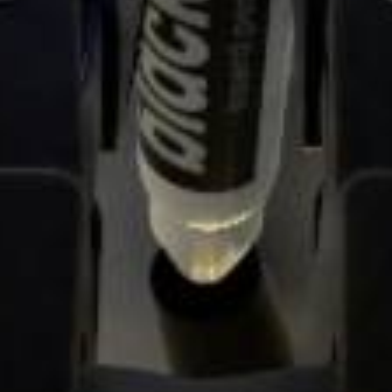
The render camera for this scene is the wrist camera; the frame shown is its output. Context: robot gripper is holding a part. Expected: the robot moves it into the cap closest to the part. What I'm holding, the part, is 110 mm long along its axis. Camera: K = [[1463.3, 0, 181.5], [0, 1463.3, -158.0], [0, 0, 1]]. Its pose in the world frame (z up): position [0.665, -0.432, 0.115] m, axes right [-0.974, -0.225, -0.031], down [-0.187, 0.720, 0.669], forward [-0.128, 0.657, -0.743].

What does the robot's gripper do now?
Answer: Tilt the part's rear end 10° left and 5° to the far side, pivoting on its leading end. Shift the part 0.0006 m left and 0.0014 m to the near side. Then slide it straight in.
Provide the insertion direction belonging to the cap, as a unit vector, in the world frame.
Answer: [-0.39, 0.92, 0.00]
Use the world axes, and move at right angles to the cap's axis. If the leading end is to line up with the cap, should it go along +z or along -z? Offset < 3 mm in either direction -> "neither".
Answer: neither
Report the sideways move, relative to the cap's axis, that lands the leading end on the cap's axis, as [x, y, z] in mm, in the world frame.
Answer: [0.2, 0.1, 1.5]
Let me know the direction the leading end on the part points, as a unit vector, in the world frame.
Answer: [-0.22, 0.98, -0.04]
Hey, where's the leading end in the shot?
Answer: (204, 254)
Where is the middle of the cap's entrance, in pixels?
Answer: (205, 271)
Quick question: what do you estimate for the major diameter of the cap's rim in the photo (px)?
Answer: 111 px
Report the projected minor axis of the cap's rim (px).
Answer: 95 px
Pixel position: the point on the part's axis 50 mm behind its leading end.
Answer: (213, 15)
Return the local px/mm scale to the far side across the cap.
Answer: 6.6
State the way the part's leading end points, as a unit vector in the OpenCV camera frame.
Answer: [-0.01, 0.72, 0.70]
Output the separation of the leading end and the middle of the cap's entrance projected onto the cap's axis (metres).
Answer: 0.0016 m
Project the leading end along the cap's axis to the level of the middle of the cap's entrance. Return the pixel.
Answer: (206, 261)
